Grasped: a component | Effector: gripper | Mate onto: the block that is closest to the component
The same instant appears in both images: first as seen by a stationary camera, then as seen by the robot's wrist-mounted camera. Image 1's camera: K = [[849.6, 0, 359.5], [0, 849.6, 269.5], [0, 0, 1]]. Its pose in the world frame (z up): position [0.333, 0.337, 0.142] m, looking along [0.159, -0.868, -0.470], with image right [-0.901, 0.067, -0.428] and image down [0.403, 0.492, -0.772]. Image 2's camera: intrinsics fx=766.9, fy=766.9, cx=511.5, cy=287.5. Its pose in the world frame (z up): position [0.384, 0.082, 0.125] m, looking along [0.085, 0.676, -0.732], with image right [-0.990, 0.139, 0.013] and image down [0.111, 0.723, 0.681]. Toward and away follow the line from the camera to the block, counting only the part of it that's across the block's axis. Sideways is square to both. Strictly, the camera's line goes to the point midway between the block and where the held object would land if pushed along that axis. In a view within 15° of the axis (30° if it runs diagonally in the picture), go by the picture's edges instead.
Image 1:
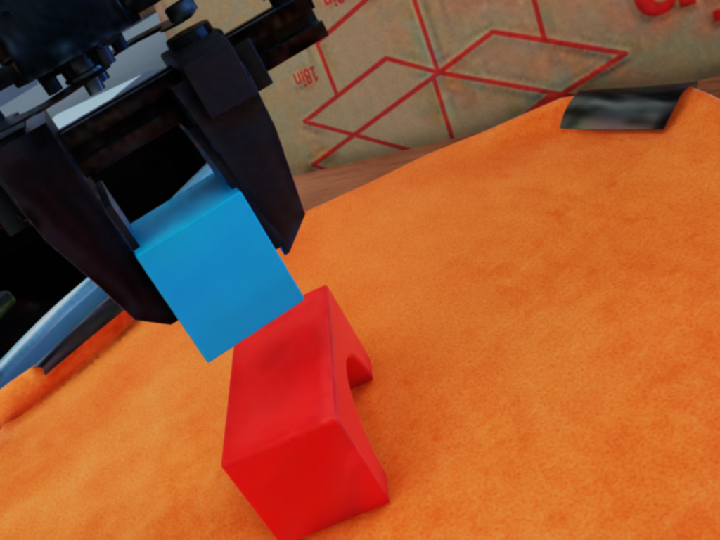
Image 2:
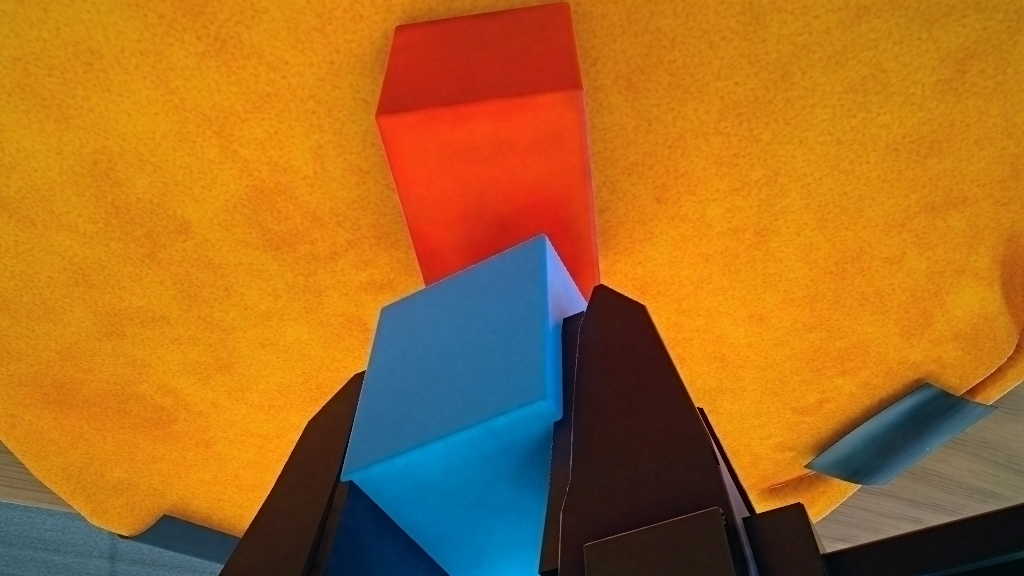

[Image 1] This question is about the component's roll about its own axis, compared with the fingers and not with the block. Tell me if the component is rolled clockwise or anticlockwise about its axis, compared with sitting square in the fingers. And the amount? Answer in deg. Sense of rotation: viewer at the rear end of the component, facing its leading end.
0°
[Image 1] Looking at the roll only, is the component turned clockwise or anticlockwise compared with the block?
Anticlockwise
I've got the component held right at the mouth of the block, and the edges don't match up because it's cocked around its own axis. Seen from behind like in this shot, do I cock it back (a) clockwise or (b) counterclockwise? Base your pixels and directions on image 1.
a
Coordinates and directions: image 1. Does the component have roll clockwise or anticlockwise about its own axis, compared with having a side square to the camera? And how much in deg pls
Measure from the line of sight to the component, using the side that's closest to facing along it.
1° anticlockwise
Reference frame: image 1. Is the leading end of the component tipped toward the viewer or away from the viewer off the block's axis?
Toward
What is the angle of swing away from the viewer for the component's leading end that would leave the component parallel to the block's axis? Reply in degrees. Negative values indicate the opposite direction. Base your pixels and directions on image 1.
+5
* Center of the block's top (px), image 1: (278, 364)
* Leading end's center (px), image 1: (244, 311)
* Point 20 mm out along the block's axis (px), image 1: (239, 304)
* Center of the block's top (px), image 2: (508, 263)
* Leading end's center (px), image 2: (509, 344)
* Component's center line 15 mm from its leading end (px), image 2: (507, 423)
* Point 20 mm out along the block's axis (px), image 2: (509, 356)
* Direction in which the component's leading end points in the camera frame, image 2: [0.02, -0.62, 0.79]
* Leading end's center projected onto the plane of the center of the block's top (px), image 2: (508, 263)
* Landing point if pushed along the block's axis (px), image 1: (278, 364)
